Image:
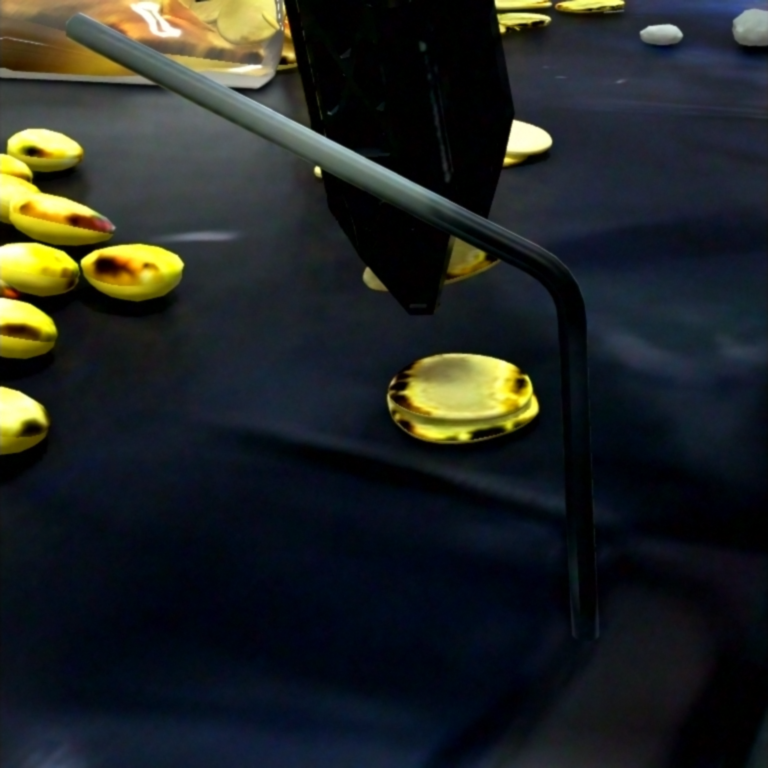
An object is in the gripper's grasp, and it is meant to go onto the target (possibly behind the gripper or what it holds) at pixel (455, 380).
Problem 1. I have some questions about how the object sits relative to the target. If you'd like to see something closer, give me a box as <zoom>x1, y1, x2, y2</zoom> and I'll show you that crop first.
<zoom>310, 160, 650, 500</zoom>
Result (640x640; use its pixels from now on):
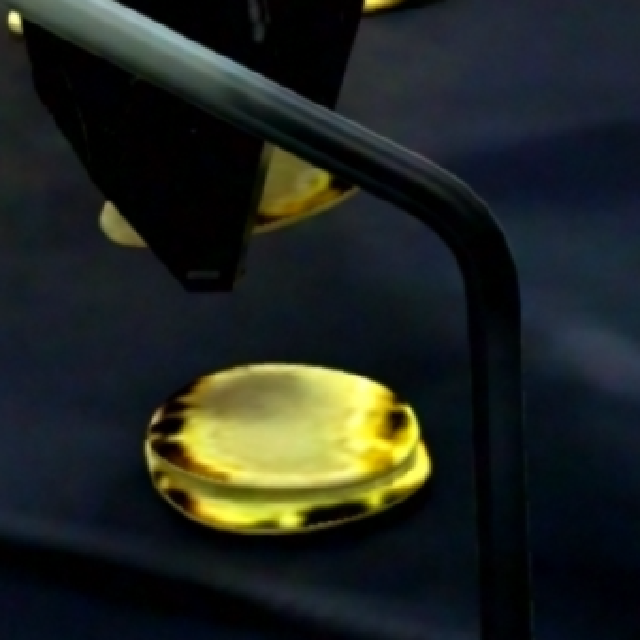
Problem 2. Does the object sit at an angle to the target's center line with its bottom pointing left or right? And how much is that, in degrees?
right, 11°
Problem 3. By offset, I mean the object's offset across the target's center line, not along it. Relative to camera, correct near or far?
Near
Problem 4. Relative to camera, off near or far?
Far
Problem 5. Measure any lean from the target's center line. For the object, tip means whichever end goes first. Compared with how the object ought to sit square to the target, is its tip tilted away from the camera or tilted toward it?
Toward it
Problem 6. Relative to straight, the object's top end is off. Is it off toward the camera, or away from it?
away
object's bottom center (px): x=235, y=206
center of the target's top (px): x=272, y=415
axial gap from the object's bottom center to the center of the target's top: 25.0 mm
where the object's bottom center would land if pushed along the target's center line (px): x=238, y=398
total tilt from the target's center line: 12°
